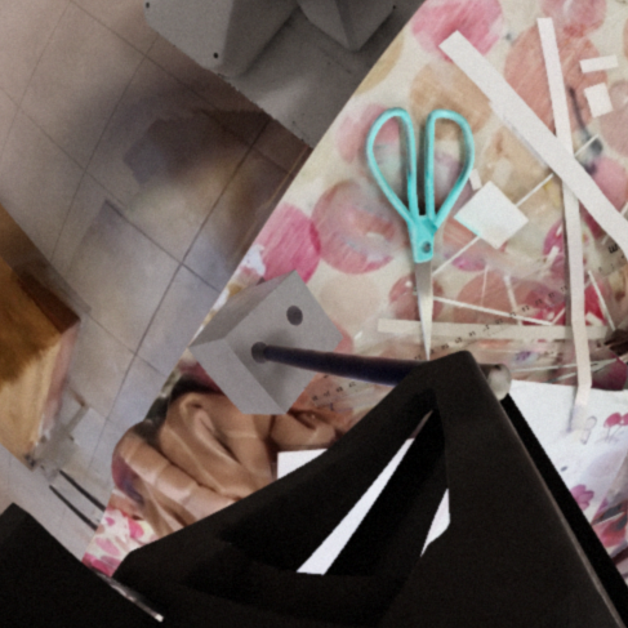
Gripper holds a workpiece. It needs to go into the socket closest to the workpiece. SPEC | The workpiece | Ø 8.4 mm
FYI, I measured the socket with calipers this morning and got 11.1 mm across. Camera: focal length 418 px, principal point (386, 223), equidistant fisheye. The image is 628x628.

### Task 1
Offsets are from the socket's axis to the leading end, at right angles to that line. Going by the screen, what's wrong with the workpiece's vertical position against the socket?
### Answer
It's low
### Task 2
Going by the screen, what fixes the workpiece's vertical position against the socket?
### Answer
Bring it higher
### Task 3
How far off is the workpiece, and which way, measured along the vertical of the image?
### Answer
1.1 mm toward the bottom
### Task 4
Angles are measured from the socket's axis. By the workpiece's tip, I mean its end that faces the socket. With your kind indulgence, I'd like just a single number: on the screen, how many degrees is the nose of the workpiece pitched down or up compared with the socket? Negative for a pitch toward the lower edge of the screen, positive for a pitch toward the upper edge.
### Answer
+8°
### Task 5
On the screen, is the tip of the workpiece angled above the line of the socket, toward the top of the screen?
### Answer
Yes
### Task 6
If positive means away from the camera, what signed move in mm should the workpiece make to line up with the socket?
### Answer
-2.8 mm
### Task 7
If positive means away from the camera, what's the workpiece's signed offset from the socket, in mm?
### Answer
+2.8 mm
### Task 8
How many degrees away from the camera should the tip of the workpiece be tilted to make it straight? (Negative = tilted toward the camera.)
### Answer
-16°
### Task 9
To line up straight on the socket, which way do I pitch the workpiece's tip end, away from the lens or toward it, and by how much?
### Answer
Toward the lens, 16°
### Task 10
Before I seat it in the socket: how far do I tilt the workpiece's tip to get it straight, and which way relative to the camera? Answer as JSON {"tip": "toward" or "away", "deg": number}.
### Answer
{"tip": "toward", "deg": 16}
